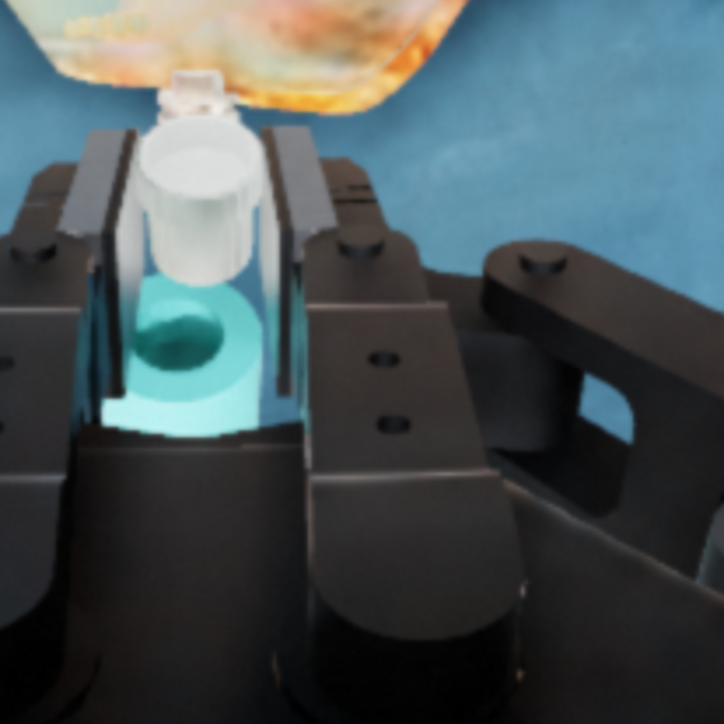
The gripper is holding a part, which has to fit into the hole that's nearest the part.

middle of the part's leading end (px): [201, 250]
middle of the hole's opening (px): [176, 334]
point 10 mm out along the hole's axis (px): [175, 295]
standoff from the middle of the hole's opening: 23.4 mm
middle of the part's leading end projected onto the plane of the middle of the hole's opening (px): [202, 347]
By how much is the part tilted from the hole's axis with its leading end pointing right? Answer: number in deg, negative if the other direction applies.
0.9
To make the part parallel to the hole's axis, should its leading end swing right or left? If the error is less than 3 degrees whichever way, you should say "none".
none
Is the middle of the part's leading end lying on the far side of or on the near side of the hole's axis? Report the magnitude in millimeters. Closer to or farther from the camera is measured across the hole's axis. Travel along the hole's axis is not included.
2.8 mm to the near side
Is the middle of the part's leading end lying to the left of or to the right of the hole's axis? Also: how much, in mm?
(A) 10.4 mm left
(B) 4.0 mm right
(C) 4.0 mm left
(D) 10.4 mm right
B
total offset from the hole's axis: 4.9 mm
